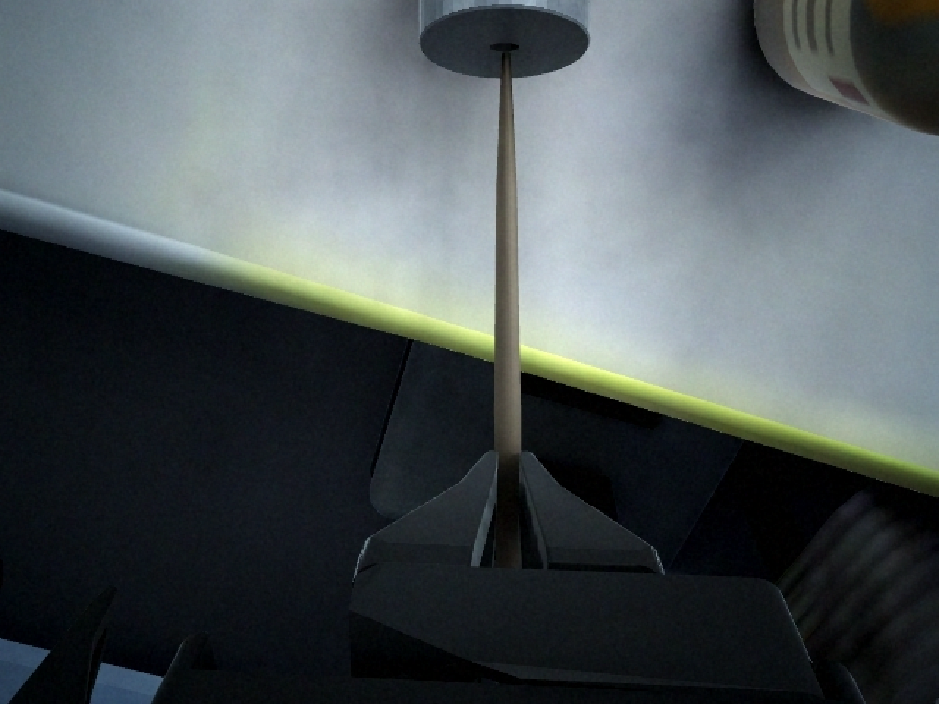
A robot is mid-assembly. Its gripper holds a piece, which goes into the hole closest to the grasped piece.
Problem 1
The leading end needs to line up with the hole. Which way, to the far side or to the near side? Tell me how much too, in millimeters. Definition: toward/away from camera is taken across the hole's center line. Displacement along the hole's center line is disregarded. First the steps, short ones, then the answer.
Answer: Leading end at [505, 53], hole at [504, 47]
Gap along the axis ≈ 0.6 mm
Pushed straight in, it lands at [505, 51]
Its miss has a component of 4.6 px to the far side
Scale that way ≈ 1.58 px/mm
Offset = 4.6 / 1.58 = 2.9 mm
So: Near side, 2.9 mm
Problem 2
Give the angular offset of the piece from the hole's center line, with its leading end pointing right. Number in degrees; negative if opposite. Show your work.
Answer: Leading end at [505, 53]
50 mm back along its center line: [506, 245]
If it were straight, that would be at [504, 243]
The difference has a component of 3.0 px right
At about 3.75 px/mm, that's 3.0 / 3.75 = 0.8 mm
Its rear end leans asin(0.8 / 50) = 1° that way, so its leading end points left
So: -1
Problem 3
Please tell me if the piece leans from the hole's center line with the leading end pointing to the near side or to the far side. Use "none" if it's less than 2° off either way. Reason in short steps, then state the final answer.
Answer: If it were straight, the piece would be seen about 68° from end-on
It's seen about 73° from end-on
Its rear end leans 73 - 68 = 5° to the far side, so its leading end points to the near side
So: Near side
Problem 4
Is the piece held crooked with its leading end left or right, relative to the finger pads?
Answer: Left
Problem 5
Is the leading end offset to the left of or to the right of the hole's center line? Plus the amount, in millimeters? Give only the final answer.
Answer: Right, 0.5 mm
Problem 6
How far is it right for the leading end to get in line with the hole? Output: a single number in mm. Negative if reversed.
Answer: -0.5
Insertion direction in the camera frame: [0.01, -1.00, 0.00]
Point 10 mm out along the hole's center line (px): [503, 85]
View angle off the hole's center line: 67°
